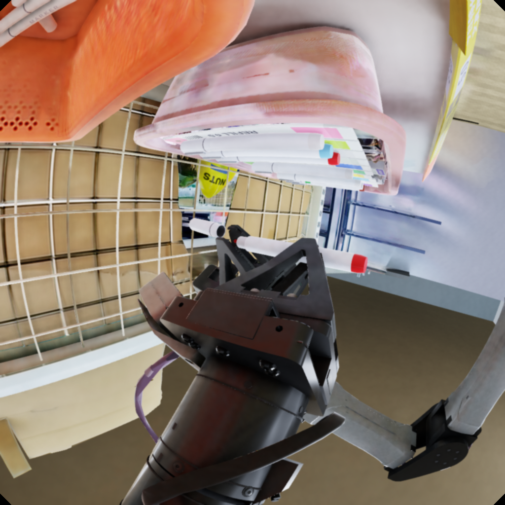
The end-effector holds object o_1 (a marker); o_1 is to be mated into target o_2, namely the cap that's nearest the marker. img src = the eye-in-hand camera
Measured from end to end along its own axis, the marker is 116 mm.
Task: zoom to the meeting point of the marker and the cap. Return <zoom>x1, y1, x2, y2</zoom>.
<zoom>210, 190, 310, 290</zoom>
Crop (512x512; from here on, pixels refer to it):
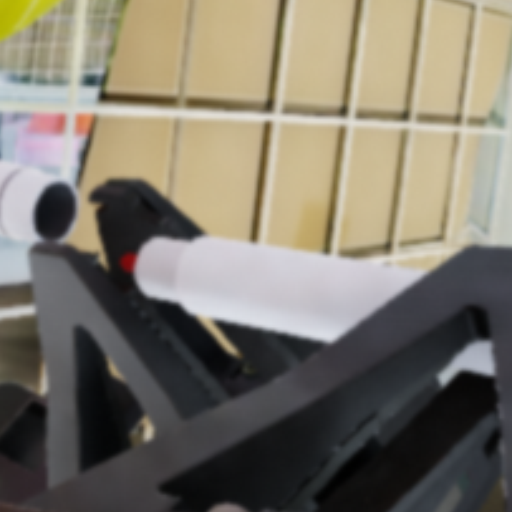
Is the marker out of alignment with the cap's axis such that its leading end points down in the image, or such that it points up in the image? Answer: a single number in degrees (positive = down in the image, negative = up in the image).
5
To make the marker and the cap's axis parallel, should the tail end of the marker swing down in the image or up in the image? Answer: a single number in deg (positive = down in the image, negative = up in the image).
5
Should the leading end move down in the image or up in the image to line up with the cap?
Up
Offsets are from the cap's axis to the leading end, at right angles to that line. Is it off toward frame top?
No
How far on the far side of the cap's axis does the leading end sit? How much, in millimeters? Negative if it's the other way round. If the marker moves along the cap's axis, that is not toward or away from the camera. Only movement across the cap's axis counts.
-1.8
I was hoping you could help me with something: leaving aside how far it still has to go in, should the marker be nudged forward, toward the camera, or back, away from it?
back
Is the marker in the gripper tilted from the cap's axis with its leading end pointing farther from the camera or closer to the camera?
Farther
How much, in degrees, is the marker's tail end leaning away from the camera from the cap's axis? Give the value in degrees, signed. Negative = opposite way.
-4
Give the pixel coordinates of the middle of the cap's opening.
[55, 212]
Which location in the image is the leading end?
[122, 261]
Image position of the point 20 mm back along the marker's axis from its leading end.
[210, 277]
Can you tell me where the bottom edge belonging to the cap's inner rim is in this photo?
[46, 241]
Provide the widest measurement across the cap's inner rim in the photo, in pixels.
62
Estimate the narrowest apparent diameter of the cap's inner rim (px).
41
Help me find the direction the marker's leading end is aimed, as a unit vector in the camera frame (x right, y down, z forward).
[-0.78, -0.16, 0.61]
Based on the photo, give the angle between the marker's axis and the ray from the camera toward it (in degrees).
48
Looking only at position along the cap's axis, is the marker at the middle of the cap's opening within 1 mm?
No
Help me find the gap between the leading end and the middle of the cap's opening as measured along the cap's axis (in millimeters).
20.2
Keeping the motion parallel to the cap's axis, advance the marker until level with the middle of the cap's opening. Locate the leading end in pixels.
[41, 237]
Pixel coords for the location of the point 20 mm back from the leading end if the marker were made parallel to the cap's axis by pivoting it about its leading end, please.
[212, 288]
